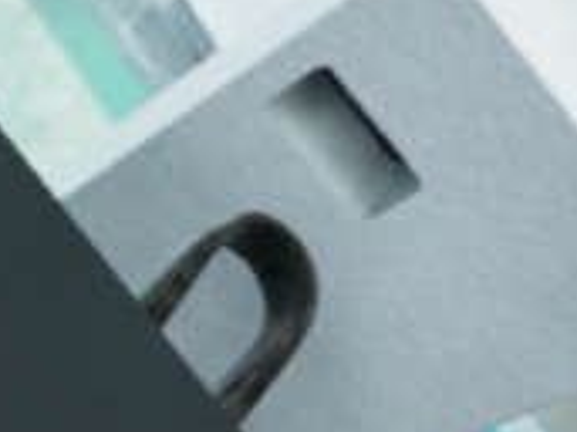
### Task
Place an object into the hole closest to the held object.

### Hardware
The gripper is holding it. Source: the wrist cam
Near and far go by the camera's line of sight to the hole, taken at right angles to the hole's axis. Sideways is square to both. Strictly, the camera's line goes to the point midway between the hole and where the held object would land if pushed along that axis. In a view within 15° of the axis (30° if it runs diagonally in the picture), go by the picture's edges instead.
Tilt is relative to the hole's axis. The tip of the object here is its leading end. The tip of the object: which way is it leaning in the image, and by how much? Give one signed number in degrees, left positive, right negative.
-5°
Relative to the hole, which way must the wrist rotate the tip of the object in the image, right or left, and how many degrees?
Left, 5 degrees
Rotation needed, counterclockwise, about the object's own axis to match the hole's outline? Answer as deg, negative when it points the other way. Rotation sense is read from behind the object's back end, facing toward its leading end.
2
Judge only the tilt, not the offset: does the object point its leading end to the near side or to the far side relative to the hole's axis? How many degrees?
Near side, 5°
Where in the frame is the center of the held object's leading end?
(278, 249)
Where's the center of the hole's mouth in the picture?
(343, 145)
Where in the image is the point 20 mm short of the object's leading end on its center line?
(197, 343)
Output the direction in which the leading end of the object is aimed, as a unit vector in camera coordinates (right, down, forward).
[0.54, -0.57, 0.62]
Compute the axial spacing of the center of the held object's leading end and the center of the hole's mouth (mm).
24 mm
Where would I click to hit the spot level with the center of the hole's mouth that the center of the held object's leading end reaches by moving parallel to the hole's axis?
(344, 151)
